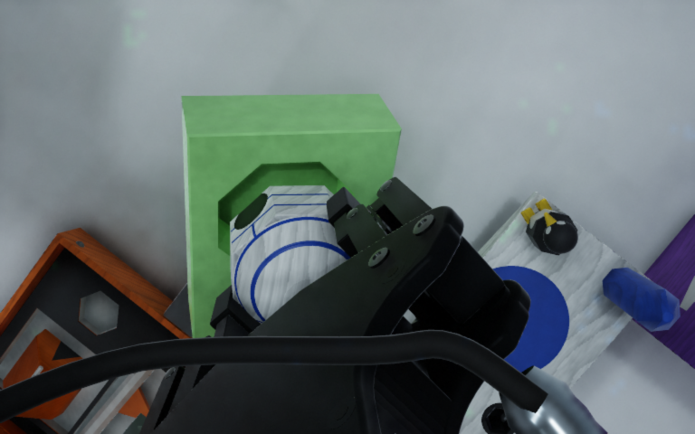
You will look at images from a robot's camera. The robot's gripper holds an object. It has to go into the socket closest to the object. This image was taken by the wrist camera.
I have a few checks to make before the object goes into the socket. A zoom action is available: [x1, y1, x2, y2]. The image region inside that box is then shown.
[170, 120, 410, 360]
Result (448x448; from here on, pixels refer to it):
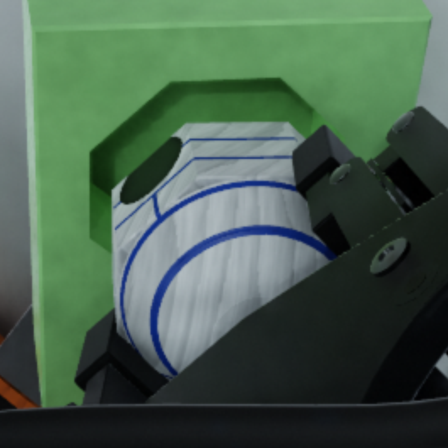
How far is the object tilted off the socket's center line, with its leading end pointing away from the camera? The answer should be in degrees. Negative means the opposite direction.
10.6
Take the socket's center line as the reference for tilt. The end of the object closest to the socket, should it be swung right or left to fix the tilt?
It should be swung left.
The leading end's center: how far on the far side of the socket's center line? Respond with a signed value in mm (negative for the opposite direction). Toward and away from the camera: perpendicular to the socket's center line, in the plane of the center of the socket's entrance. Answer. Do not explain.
2
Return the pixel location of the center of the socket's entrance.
(217, 187)
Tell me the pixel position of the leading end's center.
(232, 230)
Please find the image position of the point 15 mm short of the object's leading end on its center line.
(244, 278)
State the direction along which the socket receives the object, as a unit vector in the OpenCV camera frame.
[-0.26, -0.58, 0.77]
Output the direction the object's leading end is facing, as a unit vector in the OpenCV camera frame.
[-0.19, -0.45, 0.87]
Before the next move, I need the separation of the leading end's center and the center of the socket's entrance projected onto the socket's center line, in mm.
9
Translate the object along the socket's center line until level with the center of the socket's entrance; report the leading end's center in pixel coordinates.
(221, 196)
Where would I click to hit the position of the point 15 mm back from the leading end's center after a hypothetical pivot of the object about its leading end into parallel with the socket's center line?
(252, 291)
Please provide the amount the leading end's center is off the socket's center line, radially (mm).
2
